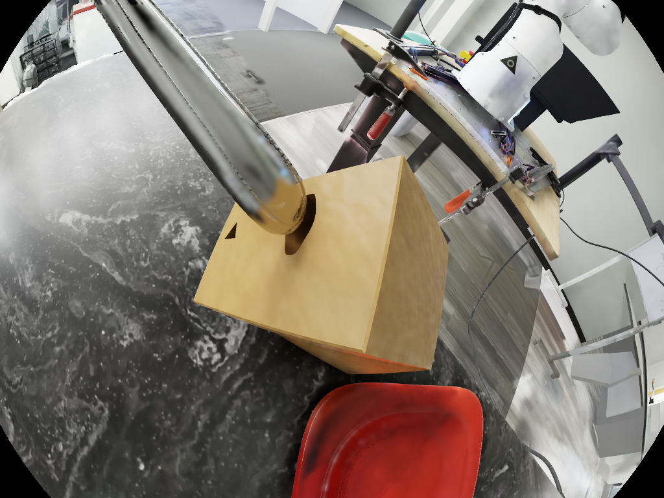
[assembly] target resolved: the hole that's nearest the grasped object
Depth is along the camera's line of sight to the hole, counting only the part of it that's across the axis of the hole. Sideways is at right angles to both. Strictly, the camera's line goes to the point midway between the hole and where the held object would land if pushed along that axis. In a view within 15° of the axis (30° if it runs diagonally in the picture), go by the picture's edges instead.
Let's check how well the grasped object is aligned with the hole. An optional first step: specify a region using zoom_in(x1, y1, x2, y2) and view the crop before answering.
zoom_in(90, 40, 370, 320)
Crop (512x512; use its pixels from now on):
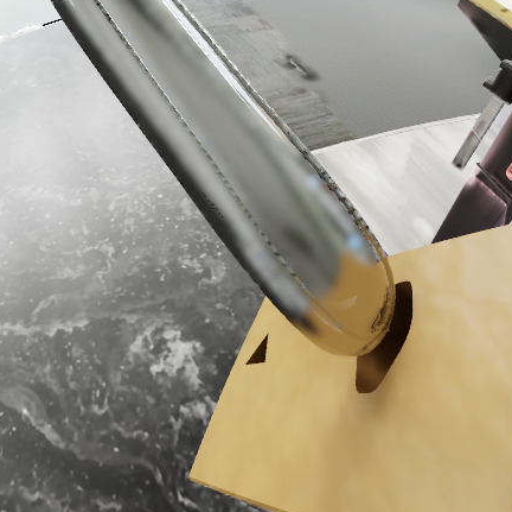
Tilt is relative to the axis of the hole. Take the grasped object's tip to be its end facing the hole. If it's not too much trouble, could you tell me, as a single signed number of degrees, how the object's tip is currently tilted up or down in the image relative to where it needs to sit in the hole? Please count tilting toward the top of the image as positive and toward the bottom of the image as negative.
-9.1°
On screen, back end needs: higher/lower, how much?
Lower, 9.1°
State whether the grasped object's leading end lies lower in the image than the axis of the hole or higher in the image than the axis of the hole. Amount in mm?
Higher, 0.1 mm
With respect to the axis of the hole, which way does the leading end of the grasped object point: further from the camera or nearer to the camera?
Further
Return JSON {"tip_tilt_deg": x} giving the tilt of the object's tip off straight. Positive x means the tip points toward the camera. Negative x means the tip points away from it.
{"tip_tilt_deg": -2.2}
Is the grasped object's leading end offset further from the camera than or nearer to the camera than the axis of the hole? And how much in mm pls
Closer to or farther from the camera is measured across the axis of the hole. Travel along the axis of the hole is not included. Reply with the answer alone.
Further, 0.1 mm
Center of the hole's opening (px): (384, 334)
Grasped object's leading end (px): (381, 331)
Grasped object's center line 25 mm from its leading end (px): (292, 222)
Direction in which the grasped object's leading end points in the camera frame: [0.43, 0.55, 0.71]
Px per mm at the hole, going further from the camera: 3.3
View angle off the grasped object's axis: 54.3°
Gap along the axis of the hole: 0.8 mm
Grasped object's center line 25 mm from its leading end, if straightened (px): (271, 241)
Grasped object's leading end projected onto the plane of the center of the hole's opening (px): (384, 333)
